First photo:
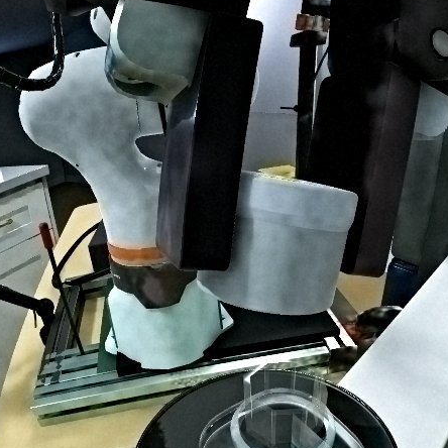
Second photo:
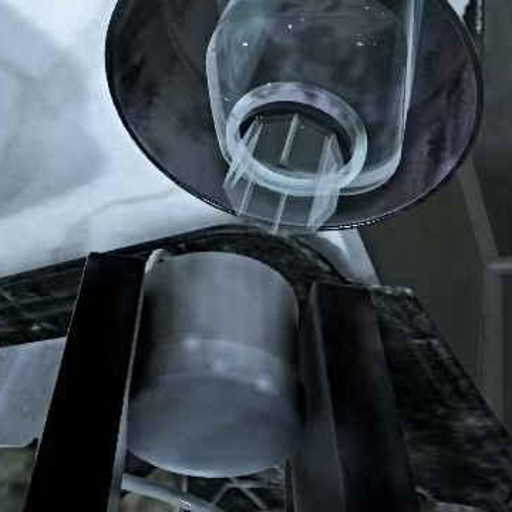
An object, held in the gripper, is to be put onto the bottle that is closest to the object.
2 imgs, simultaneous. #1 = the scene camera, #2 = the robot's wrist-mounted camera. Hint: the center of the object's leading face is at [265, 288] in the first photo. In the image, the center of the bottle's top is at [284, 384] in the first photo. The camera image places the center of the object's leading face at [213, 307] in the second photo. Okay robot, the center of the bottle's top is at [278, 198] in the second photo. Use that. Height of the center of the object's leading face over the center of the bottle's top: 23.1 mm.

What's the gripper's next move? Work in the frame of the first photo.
Tilt the object's rear end 9.3° left and 11.7° toward the camera, pivoting on its leading end. Move the object 0.40 cm right and 0.16 cm away from the camera. Then slide it straight on.
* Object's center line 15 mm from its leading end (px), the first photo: [281, 201]
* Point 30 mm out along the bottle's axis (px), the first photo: [289, 248]
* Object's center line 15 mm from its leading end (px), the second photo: [210, 403]
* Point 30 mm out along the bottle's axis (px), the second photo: [230, 360]
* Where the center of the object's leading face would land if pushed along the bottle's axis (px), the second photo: [252, 191]
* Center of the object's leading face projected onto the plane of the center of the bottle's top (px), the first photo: [265, 388]

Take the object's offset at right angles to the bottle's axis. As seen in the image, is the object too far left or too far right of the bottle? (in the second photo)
Too far left

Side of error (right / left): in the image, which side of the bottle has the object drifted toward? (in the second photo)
Left
